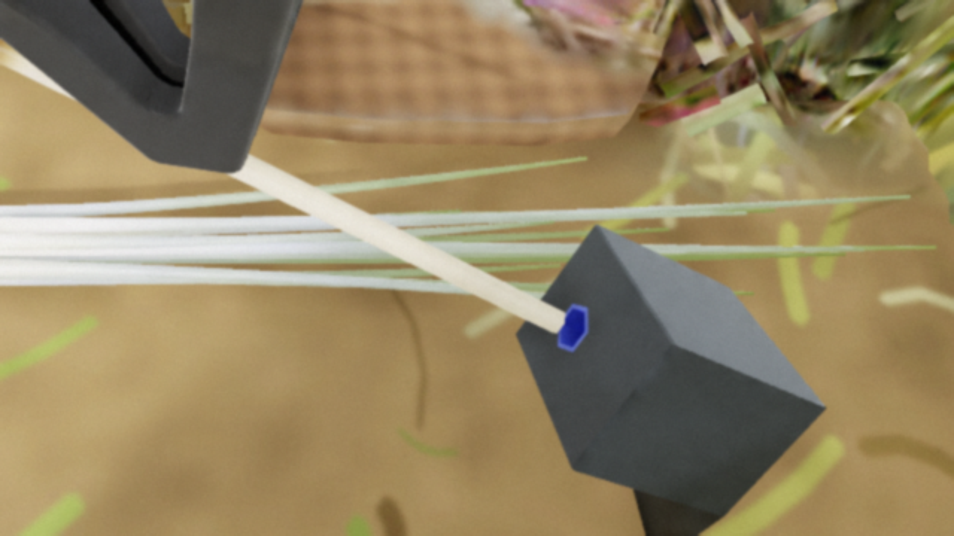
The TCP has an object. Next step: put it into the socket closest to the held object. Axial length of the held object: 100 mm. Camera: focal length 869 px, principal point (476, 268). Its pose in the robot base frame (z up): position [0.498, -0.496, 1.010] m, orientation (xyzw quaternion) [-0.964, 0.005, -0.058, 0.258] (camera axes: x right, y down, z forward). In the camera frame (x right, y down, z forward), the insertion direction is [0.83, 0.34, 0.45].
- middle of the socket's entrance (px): (572, 327)
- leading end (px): (557, 322)
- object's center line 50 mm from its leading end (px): (316, 203)
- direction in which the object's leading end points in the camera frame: [0.83, 0.41, 0.38]
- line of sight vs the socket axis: 56°
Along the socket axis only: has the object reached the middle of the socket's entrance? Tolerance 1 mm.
no
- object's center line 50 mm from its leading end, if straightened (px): (312, 224)
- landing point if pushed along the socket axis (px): (572, 328)
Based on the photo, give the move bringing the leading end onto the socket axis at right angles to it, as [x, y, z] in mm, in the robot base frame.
[0.0, 0.1, 0.1]
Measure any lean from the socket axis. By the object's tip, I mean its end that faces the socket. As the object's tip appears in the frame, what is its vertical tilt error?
Tip tilted down
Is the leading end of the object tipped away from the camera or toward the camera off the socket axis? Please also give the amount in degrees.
toward, 4°
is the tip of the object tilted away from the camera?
no
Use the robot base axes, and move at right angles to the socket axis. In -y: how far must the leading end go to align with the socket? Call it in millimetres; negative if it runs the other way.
0
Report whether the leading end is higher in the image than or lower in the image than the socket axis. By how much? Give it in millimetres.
0 mm
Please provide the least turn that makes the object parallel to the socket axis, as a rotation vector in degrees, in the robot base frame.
[3, 1, 5]
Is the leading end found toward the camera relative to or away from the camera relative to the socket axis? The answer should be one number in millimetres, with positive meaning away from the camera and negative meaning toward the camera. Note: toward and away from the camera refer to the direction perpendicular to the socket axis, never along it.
0
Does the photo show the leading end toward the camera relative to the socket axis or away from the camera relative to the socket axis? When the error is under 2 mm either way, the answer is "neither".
neither
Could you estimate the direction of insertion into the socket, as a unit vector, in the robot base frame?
[0.88, -0.11, -0.46]
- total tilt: 6°
